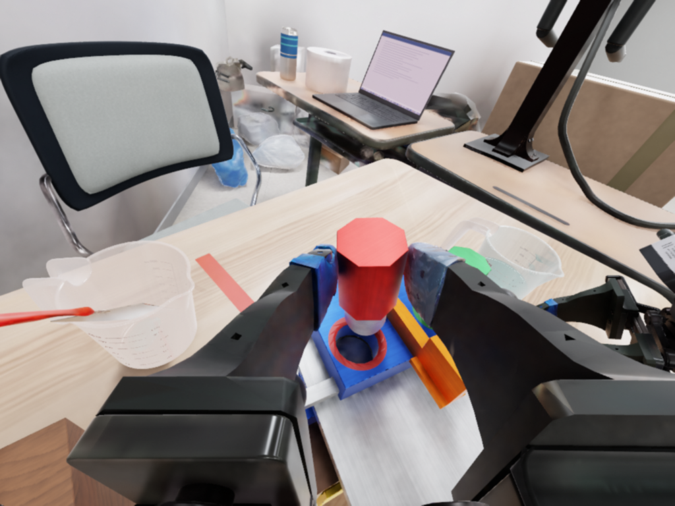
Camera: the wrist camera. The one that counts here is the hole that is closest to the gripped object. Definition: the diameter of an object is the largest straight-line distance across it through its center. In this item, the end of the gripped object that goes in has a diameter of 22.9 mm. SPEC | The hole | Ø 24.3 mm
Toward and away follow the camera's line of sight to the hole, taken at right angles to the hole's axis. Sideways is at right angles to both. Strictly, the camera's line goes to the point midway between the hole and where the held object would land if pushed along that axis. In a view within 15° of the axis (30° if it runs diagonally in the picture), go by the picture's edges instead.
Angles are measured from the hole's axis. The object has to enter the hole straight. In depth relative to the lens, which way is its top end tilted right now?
Toward the lens
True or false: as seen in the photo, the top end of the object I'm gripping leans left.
True
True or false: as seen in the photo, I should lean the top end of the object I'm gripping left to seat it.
False
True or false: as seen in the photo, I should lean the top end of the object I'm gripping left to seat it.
False
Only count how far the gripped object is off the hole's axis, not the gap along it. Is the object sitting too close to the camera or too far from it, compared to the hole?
Too far
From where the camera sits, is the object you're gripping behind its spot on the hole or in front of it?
Behind
